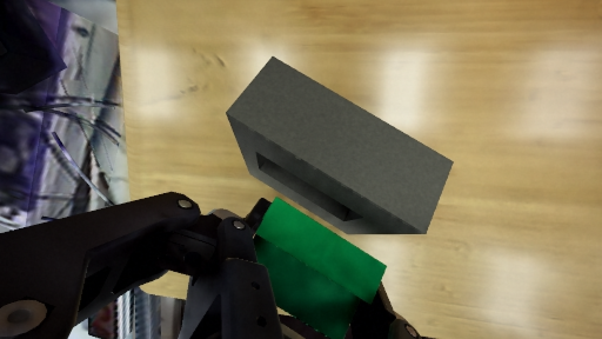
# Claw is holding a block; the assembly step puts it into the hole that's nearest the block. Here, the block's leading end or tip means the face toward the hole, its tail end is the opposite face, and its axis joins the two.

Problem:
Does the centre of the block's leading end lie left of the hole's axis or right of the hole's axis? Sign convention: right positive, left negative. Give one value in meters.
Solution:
0.0206

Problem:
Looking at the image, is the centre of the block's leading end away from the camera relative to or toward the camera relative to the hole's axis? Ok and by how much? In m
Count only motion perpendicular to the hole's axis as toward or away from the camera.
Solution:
Can't tell exactly from this view: somewhere between 0.0160 m toward and 0.0030 m toward. A closer look or another angle would help.

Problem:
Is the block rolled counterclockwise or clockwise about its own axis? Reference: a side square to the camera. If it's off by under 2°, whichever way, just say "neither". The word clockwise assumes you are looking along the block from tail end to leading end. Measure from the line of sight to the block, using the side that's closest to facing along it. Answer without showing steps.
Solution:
clockwise

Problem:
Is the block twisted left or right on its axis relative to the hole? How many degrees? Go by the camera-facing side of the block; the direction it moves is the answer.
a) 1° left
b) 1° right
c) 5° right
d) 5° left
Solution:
c
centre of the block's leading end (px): (323, 230)
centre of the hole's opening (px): (304, 190)
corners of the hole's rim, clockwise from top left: (255, 151), (364, 217), (343, 221), (259, 169)
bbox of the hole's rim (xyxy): [255, 151, 364, 221]
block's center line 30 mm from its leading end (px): (294, 284)
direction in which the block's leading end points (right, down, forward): [0.50, -0.81, 0.30]
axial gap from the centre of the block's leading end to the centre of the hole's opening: 0.0160 m
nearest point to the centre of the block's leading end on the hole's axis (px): (290, 213)
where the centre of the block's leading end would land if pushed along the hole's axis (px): (337, 205)
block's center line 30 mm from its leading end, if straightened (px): (294, 284)
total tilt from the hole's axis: 0°
